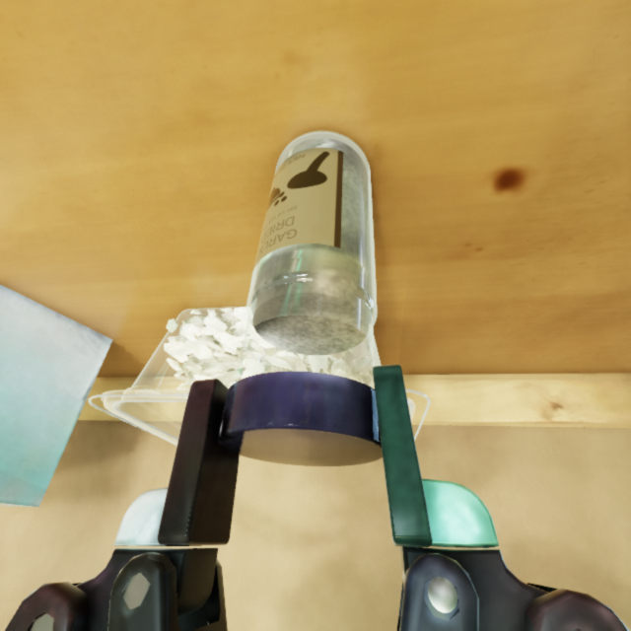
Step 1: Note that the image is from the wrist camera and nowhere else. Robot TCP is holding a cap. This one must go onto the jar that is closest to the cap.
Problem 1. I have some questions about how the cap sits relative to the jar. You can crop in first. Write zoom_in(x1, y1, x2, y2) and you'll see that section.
zoom_in(170, 200, 420, 450)
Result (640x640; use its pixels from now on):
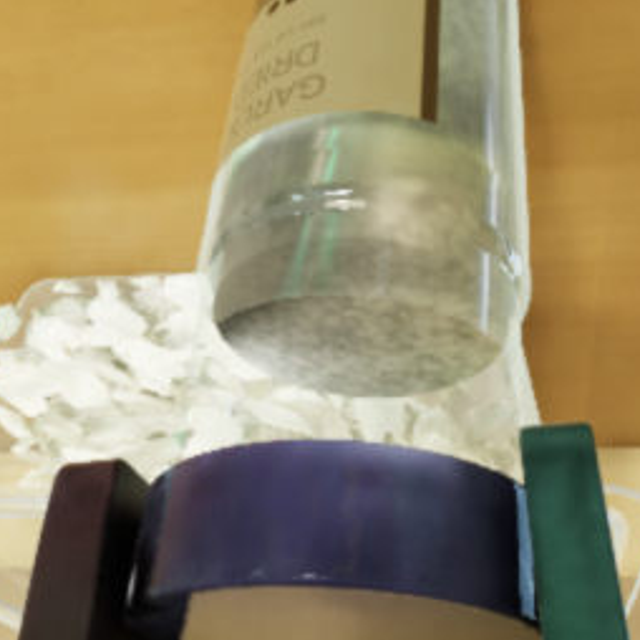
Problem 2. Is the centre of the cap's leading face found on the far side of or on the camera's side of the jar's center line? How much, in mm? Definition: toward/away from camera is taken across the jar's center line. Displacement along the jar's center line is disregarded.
Far side, 3.0 mm
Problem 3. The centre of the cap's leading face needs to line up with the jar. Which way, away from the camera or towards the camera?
Towards
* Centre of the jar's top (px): (360, 329)
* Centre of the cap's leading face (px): (348, 521)
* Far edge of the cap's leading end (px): (344, 577)
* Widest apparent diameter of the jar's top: 299 px
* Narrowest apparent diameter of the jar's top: 159 px
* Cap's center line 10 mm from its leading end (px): (342, 614)
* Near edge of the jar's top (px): (367, 237)
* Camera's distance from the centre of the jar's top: 10.7 cm
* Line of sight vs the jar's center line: 58°
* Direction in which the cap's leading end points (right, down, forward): [0.05, -0.83, 0.55]
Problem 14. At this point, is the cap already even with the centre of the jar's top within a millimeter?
No
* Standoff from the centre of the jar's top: 23.3 mm
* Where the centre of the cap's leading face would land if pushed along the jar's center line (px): (363, 341)
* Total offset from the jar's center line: 3.0 mm
